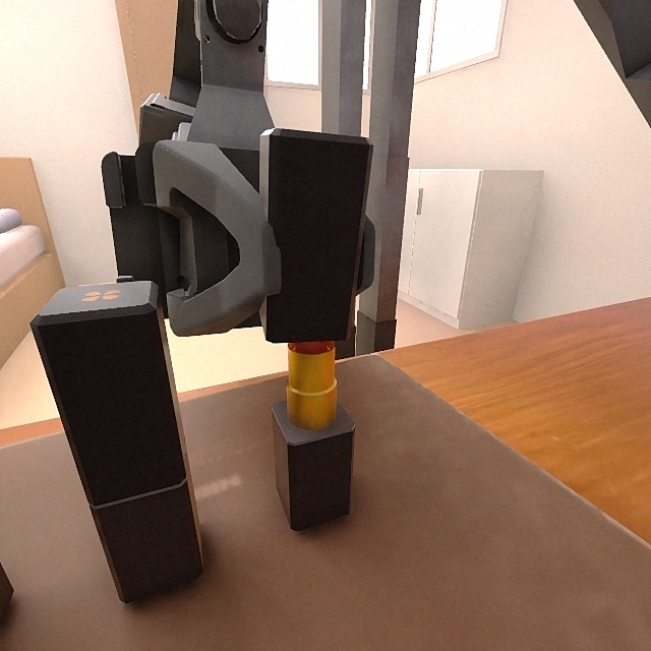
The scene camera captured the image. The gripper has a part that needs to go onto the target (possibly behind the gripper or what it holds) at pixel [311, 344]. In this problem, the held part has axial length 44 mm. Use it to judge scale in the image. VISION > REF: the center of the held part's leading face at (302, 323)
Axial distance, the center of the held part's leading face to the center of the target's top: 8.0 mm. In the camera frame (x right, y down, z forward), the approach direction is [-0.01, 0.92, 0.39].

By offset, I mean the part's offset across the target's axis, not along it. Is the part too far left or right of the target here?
left
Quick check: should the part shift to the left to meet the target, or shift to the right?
It should shift to the right.
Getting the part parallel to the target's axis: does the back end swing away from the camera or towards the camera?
Away
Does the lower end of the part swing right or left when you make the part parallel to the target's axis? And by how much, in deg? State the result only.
Right, 4 degrees
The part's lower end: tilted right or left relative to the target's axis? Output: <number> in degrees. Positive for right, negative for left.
-4
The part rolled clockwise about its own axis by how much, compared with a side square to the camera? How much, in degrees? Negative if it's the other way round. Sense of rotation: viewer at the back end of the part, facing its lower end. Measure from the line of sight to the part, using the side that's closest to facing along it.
-13
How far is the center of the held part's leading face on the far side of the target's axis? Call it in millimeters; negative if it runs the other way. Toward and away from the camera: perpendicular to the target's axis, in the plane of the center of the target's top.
-4
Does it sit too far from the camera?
No.
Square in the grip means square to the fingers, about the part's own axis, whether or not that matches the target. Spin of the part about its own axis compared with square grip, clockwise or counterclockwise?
Clockwise
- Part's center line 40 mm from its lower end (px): (312, 153)
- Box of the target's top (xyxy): [287, 334, 334, 355]
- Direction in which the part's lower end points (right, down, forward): [-0.08, 0.90, 0.42]
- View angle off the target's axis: 64 degrees
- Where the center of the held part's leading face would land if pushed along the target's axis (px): (302, 350)
